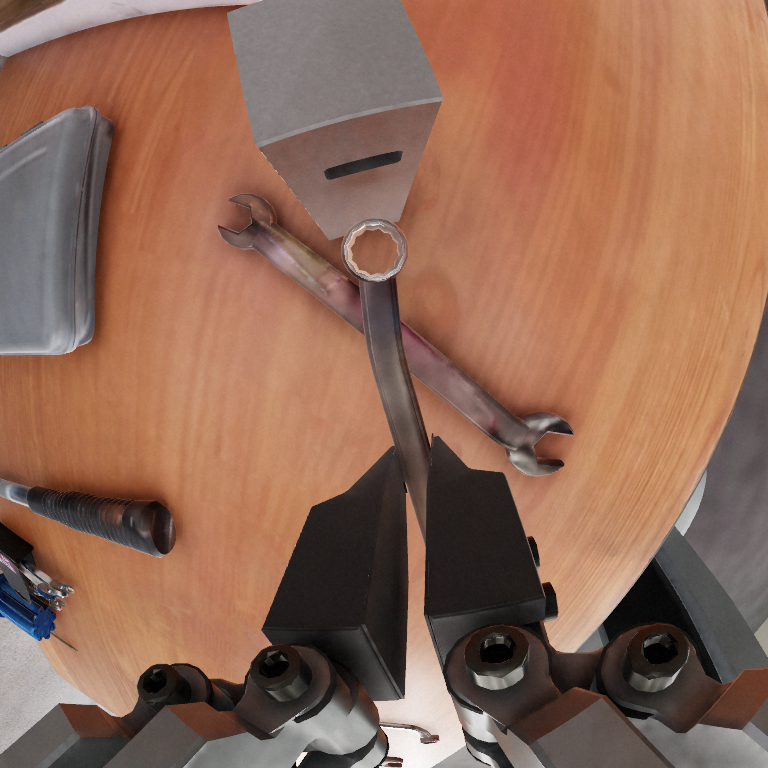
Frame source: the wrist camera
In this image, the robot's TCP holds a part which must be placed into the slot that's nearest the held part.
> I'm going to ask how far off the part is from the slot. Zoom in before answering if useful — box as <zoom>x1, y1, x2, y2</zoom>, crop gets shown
<zoom>150, 50, 590, 490</zoom>
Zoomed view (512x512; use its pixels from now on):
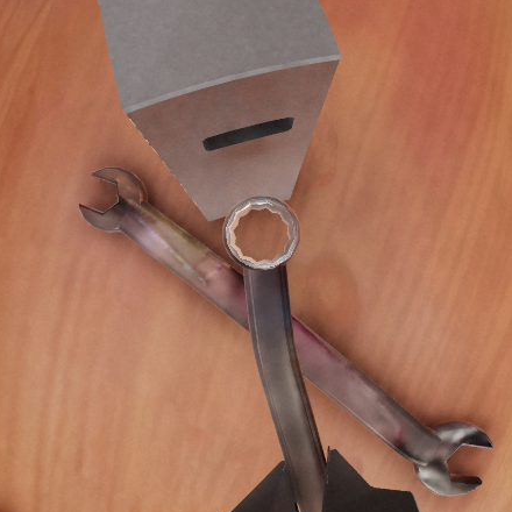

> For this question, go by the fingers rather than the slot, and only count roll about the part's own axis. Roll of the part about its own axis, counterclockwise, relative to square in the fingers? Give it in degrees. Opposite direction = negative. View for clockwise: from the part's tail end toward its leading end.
-7

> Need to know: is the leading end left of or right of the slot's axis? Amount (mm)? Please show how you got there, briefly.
Leading end at (251, 197), slot at (248, 133)
Gap along the axis ≈ 10.9 mm
Pushed straight in, it lands at (235, 145)
Its miss has a component of 15.5 px left
Scale that way ≈ 5.54 px/mm
Offset = 15.5 / 5.54 = 2.8 mm
So: Left, 2.8 mm

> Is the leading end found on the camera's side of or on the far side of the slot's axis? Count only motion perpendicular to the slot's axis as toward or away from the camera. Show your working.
Leading end at (251, 197), slot at (248, 133)
Gap along the axis ≈ 10.9 mm
Pushed straight in, it lands at (235, 145)
Its miss has a component of 7.8 px away from the camera
Scale that way ≈ 1.77 px/mm
Offset = 7.8 / 1.77 = 4.4 mm
So: Far side
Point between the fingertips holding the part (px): (308, 456)
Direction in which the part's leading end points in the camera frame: [-0.27, -0.94, -0.23]
